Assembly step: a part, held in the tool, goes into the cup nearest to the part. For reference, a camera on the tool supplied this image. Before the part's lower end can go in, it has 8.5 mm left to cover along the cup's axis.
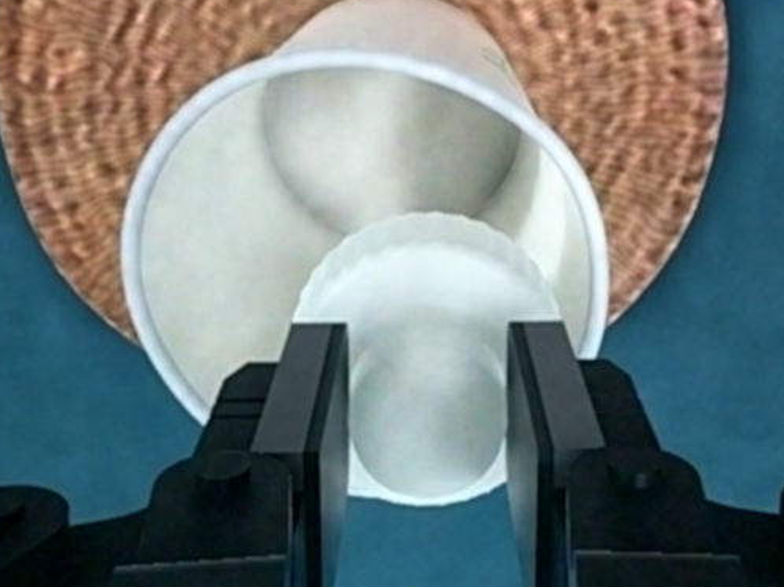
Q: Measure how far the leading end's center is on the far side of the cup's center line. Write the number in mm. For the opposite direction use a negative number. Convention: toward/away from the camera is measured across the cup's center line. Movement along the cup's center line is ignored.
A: 4
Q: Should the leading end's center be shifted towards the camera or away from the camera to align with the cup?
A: Towards
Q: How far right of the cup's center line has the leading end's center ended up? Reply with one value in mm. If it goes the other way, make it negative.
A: 10
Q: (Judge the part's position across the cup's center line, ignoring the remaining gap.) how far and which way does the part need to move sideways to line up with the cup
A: 10 mm left
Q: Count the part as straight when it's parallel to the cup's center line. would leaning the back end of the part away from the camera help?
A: yes
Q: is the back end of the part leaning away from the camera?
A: no
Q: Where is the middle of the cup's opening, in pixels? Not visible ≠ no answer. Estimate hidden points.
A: (364, 287)
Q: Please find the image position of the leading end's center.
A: (427, 341)
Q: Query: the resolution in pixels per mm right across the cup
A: 6.8
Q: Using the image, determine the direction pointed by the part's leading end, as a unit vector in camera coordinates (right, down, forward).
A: [-0.05, -0.18, 0.98]
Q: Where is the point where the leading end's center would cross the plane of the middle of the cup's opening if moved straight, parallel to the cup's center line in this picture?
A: (428, 314)
